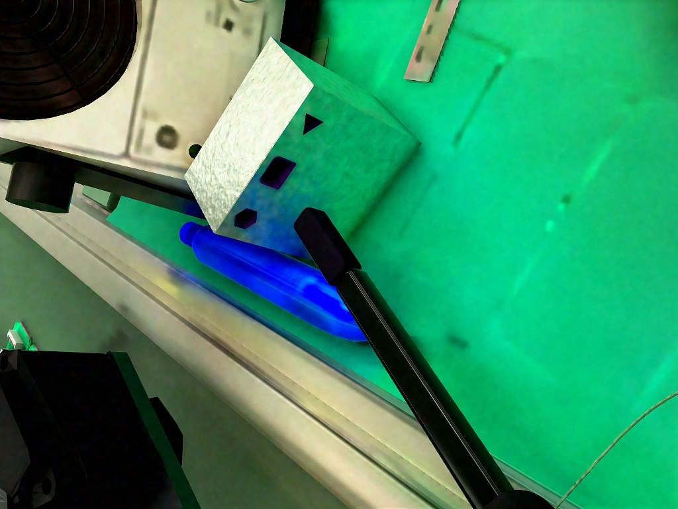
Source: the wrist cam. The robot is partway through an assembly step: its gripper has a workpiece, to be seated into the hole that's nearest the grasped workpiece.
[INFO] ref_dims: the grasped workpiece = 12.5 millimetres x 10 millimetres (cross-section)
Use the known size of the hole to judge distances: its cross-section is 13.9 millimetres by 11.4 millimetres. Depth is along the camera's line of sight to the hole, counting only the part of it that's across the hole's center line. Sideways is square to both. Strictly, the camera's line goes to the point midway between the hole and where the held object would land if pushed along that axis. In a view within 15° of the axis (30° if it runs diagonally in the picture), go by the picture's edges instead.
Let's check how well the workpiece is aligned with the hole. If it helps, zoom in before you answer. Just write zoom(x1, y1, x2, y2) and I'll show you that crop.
zoom(220, 130, 400, 310)
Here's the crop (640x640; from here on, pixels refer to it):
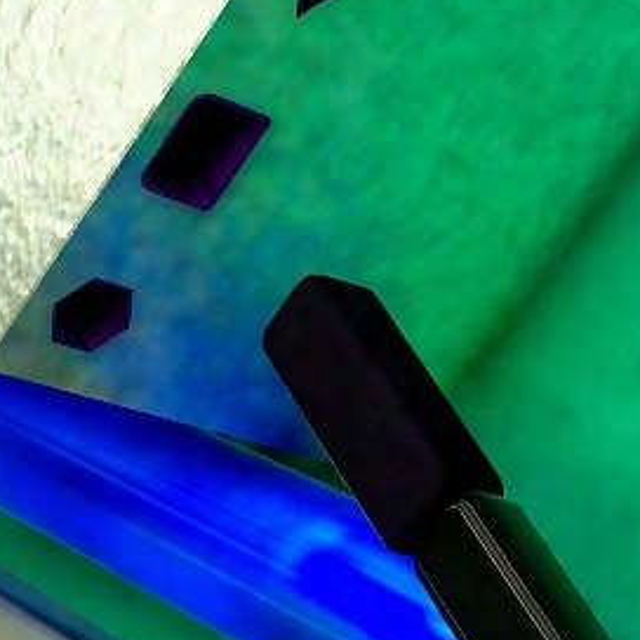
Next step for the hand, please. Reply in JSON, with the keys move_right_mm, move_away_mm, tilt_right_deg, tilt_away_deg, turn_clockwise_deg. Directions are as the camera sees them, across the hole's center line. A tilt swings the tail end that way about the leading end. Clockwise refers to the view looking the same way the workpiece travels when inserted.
{"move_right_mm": 0.4, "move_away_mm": -2.2, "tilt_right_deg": 1, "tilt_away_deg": -2, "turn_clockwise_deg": 2}
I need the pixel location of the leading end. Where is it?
[307, 308]
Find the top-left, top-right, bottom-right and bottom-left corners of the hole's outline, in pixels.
[199, 94], [267, 122], [208, 206], [140, 182]
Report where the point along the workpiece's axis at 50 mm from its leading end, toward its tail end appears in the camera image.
[502, 607]
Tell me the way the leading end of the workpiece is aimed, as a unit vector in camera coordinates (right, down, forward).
[-0.44, -0.67, 0.59]
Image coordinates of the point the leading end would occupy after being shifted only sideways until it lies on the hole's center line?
[303, 295]
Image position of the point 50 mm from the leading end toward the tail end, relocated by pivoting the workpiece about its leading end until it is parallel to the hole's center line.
[504, 593]
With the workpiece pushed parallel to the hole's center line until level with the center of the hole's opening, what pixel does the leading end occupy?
[208, 164]
